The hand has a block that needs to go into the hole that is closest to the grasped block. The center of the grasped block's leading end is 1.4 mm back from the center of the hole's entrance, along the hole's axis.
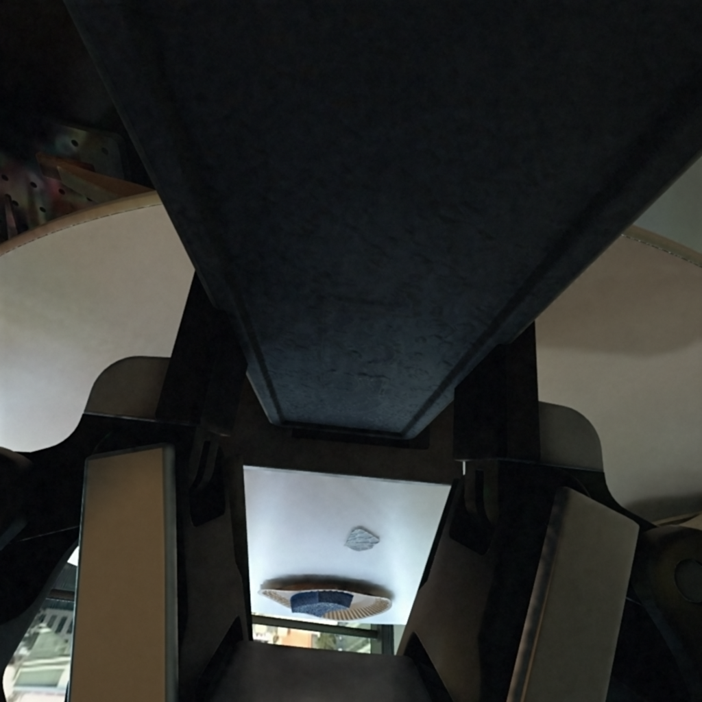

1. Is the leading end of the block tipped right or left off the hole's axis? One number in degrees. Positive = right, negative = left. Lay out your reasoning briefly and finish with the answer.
Leading end at [346, 392]
50 mm back along its center line: [357, 326]
If it were straight, that would be at [357, 343]
The difference has a component of 0.6 px right
At about 4.09 px/mm, that's 0.6 / 4.09 = 0.1 mm
Its back end leans asin(0.1 / 50) = 0° that way
Answer: 0

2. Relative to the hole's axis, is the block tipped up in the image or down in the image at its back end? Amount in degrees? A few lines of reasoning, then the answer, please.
Leading end at [346, 392]
50 mm back along its center line: [357, 326]
If it were straight, that would be at [357, 343]
The difference has a component of 17.5 px up in the image
At about 3.79 px/mm, that's 17.5 / 3.79 = 4.6 mm
Its back end leans asin(4.6 / 50) = 5° that way, so its leading end points down in the image
Answer: 5 degrees up
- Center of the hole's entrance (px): [359, 396]
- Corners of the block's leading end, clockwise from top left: [289, 347], [409, 361], [407, 441], [275, 427]
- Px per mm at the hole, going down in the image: 2.6
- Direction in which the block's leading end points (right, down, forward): [-0.07, 0.43, 0.90]
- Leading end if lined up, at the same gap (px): [360, 395]
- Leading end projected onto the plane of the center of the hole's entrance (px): [345, 393]
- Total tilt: 5 degrees
